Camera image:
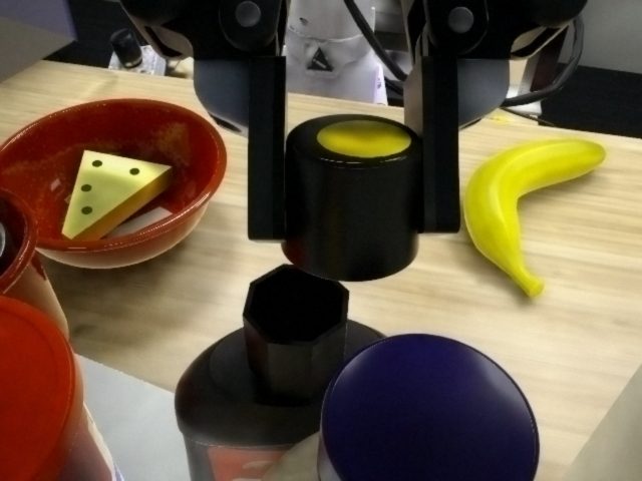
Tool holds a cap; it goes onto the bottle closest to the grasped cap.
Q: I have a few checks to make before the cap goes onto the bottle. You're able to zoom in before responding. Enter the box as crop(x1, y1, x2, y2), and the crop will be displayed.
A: crop(210, 30, 540, 360)
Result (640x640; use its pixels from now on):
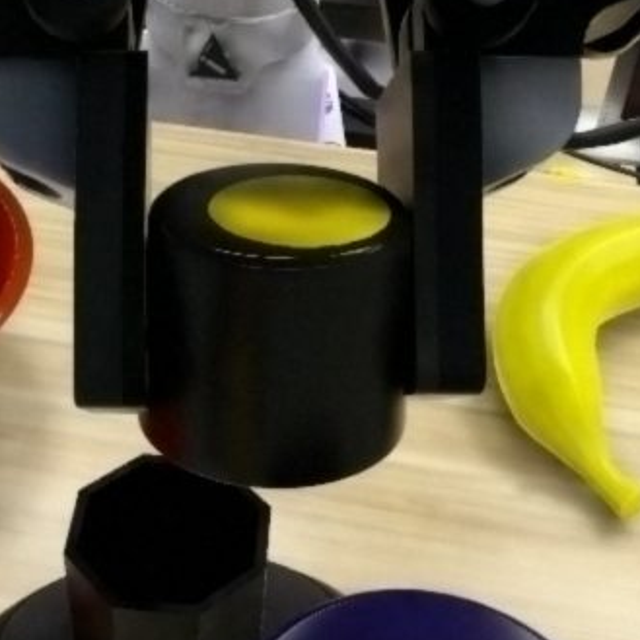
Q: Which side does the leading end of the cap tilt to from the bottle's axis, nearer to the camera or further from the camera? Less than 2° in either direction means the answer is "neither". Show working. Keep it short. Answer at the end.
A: Leading end at [271, 411]
20 mm back along its center line: [277, 258]
If it were straight, that would be at [280, 280]
The difference has a component of 25.6 px further from the camera
At about 5.74 px/mm, that's 25.6 / 5.74 = 4.5 mm
Its tail end leans asin(4.5 / 20) = 13° that way, so its leading end points nearer to the camera
Answer: nearer
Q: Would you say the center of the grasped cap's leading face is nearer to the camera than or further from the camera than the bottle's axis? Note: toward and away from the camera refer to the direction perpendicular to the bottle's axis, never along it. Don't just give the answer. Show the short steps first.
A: Leading end at [271, 411], bottle at [169, 529]
Gap along the axis ≈ 13.9 mm
Pushed straight on, it lands at [265, 487]
Its miss has a component of 44.4 px further from the camera
Scale that way ≈ 6.12 px/mm
Offset = 44.4 / 6.12 = 7.3 mm
Answer: further
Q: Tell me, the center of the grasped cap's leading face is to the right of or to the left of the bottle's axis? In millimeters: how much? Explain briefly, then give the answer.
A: Leading end at [271, 411], bottle at [169, 529]
Gap along the axis ≈ 13.9 mm
Pushed straight on, it lands at [265, 487]
Its miss has a component of 95.2 px to the right
Scale that way ≈ 7.95 px/mm
Offset = 95.2 / 7.95 = 12.0 mm
Answer: right, 12.0 mm
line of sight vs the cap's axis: 58°
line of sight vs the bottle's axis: 39°
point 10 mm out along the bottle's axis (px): [168, 475]
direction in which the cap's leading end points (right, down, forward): [-0.01, 0.85, 0.53]
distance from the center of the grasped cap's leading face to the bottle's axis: 14.0 mm
